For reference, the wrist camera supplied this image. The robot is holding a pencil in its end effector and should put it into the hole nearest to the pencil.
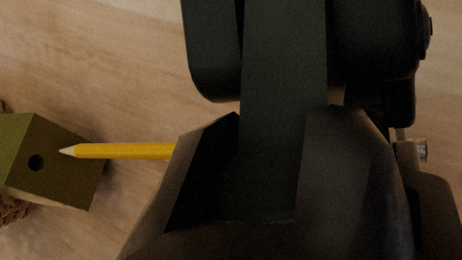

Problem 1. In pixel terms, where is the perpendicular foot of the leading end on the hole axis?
(46, 163)
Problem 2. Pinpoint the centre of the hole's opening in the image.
(36, 162)
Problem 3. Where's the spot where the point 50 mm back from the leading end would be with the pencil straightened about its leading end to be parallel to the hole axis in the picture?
(120, 153)
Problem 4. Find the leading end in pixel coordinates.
(56, 150)
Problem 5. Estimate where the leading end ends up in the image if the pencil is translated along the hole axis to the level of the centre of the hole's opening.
(46, 150)
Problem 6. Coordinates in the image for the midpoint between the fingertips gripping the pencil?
(373, 142)
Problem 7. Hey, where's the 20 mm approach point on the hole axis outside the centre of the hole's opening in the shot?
(58, 164)
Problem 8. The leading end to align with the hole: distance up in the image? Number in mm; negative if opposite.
-7.0
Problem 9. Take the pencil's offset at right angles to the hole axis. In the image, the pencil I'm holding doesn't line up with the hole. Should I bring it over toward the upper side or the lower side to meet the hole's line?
lower
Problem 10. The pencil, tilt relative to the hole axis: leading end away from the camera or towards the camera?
Towards
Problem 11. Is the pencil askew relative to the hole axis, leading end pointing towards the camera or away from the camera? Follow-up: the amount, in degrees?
Towards, 3 deg
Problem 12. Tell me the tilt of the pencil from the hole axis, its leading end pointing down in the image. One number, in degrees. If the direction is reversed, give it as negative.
+1
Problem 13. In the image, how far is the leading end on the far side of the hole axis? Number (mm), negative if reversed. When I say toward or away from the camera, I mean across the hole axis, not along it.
+5.3
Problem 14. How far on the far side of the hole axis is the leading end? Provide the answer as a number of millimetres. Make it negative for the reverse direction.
+5.3
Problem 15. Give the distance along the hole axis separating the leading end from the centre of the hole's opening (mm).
9.4 mm
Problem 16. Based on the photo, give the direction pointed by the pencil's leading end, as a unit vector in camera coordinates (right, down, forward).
[-0.87, 0.03, 0.49]
